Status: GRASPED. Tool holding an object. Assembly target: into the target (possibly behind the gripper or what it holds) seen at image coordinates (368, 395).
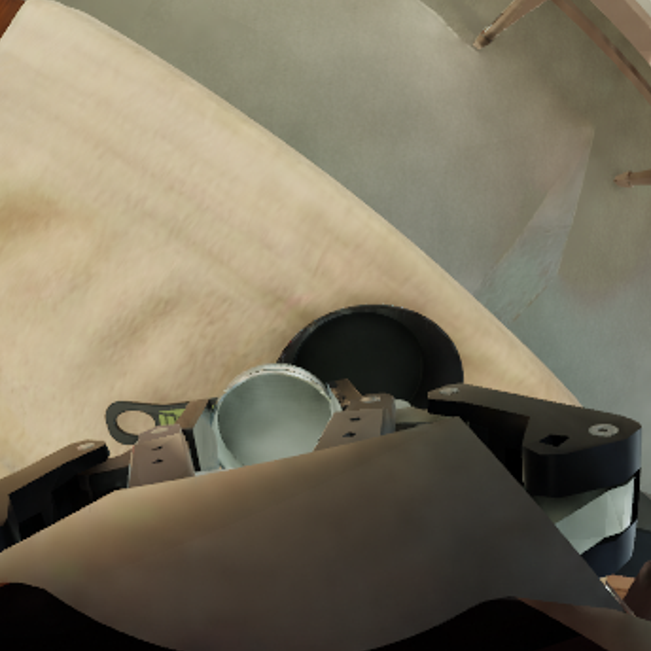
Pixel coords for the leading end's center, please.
(276, 421)
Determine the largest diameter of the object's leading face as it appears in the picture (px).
121
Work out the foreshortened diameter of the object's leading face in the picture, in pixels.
111
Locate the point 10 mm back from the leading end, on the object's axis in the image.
(276, 432)
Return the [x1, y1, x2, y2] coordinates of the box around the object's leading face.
[216, 363, 336, 474]
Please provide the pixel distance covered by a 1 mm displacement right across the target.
2.2
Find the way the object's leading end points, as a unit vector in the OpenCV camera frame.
[0.06, -0.25, 0.97]
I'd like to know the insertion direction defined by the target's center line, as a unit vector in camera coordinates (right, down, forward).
[0.06, -0.23, 0.97]
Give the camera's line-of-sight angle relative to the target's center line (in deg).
20.1
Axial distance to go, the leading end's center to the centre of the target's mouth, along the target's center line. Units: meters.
0.0527 m
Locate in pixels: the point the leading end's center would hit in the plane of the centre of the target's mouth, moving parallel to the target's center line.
(278, 378)
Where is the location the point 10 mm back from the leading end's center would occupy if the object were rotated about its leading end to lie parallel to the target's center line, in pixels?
(276, 431)
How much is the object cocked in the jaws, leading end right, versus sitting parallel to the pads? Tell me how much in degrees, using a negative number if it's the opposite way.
1.5
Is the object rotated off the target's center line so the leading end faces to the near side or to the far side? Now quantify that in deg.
1.4° to the near side
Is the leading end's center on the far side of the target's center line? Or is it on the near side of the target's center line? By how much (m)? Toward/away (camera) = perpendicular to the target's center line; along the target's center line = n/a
0.0180 m to the near side
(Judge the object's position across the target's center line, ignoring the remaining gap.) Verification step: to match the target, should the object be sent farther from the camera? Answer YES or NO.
YES
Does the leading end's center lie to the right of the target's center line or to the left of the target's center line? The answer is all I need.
left
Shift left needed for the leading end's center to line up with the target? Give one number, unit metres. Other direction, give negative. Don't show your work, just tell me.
-0.0370
